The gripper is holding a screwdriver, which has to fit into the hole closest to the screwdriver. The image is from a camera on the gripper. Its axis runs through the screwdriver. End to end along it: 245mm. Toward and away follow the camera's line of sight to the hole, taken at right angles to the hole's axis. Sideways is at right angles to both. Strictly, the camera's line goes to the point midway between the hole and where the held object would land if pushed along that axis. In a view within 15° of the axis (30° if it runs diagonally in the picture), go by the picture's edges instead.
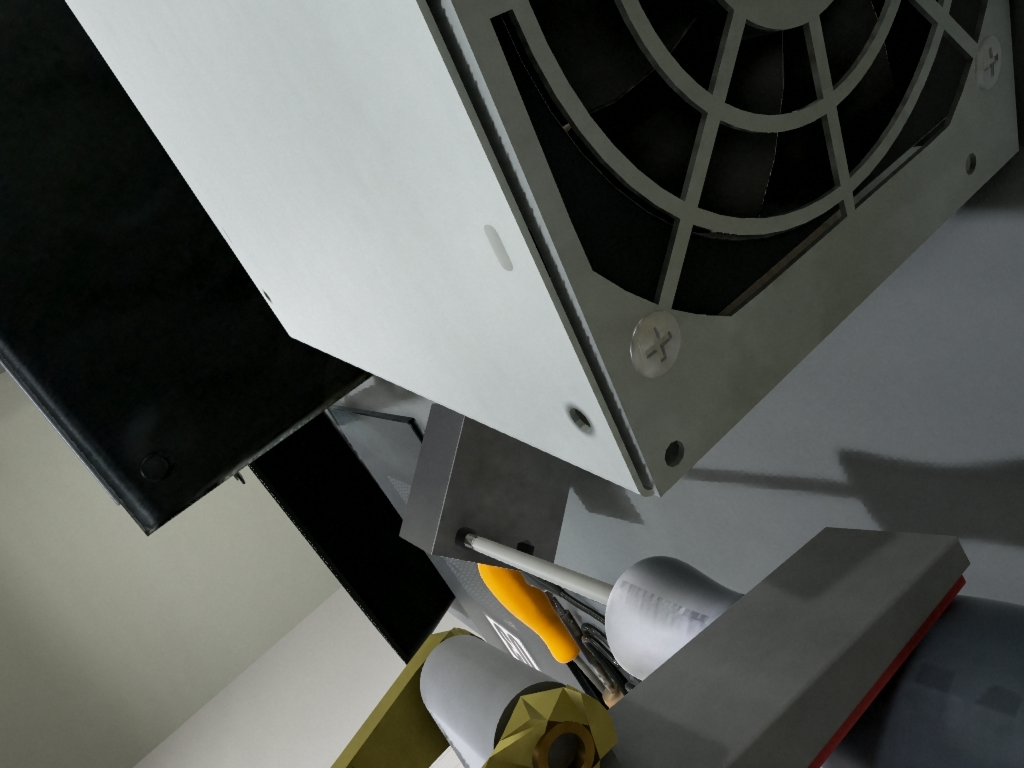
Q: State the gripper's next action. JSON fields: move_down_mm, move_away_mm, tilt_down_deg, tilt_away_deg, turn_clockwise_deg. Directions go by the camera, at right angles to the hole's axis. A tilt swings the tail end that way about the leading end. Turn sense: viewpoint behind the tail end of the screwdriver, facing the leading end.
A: {"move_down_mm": 0.1, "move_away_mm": 0.2, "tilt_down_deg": 1, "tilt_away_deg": -1, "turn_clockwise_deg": 0}
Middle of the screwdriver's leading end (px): [466, 538]
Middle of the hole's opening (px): [465, 538]
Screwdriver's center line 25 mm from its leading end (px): [490, 548]
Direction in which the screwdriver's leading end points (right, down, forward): [-0.42, 0.06, 0.91]
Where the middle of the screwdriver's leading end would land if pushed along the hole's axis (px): [465, 538]
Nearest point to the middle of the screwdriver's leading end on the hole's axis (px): [466, 539]
